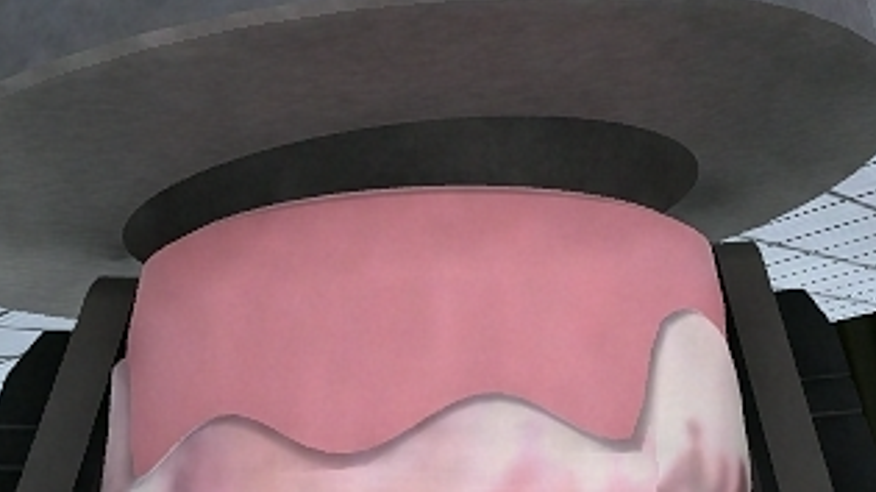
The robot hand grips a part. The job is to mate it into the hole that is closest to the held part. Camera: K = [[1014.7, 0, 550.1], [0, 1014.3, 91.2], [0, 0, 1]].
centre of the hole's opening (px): (424, 221)
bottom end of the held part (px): (435, 262)
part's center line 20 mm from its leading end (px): (439, 442)
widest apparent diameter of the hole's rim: 581 px
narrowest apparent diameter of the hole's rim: 160 px
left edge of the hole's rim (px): (135, 258)
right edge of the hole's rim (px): (692, 187)
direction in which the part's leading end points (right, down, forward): [-0.07, -0.92, 0.39]
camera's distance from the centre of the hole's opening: 12.8 cm
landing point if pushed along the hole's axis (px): (429, 209)
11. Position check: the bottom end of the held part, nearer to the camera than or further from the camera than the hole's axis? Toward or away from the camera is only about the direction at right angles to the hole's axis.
nearer
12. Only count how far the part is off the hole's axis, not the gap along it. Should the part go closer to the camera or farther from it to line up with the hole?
Farther
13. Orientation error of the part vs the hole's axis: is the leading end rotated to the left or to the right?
right
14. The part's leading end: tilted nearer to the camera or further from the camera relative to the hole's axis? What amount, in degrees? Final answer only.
further, 0.6°
